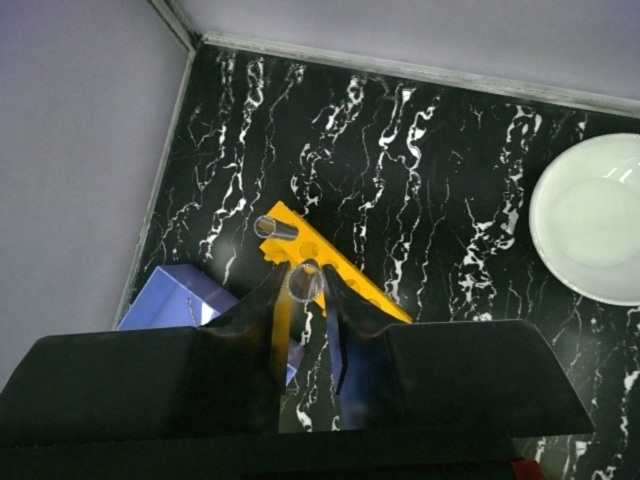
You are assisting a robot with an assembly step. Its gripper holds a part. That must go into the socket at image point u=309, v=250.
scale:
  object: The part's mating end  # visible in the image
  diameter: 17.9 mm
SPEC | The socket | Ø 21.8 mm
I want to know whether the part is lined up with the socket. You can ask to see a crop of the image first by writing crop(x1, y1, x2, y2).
crop(260, 210, 360, 310)
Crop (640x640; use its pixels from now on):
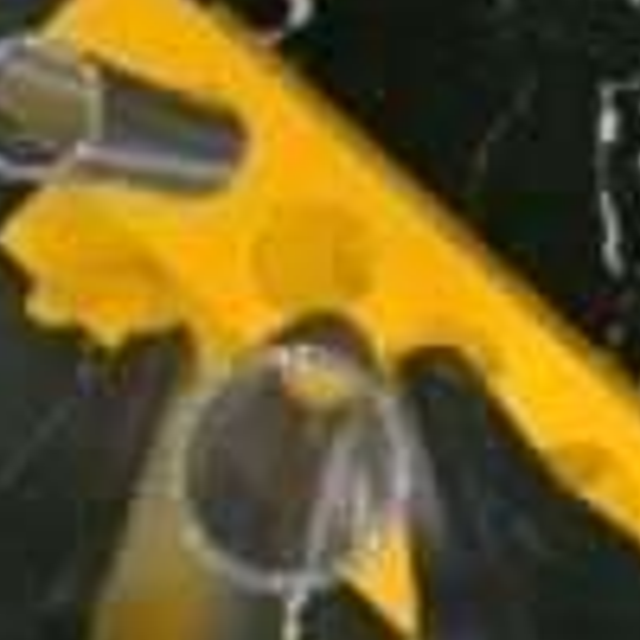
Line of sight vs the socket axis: 8.5°
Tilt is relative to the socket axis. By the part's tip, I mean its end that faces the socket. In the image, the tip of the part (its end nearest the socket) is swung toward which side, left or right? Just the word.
left
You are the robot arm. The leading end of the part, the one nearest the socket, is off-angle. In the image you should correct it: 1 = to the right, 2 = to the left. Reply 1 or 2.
1
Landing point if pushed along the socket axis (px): (325, 358)
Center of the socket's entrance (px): (314, 258)
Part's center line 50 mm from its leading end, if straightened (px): (276, 375)
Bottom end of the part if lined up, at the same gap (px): (313, 258)
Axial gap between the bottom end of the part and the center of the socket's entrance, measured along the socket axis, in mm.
Unclear when looking along the axis: probably 0 to 22 mm. A look from the side would help.
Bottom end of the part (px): (324, 358)
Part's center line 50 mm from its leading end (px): (319, 374)
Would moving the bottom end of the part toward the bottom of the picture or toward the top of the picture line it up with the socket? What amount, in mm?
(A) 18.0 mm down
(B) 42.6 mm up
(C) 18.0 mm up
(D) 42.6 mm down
C
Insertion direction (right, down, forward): [0.11, 0.05, 0.99]
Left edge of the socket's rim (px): (254, 258)
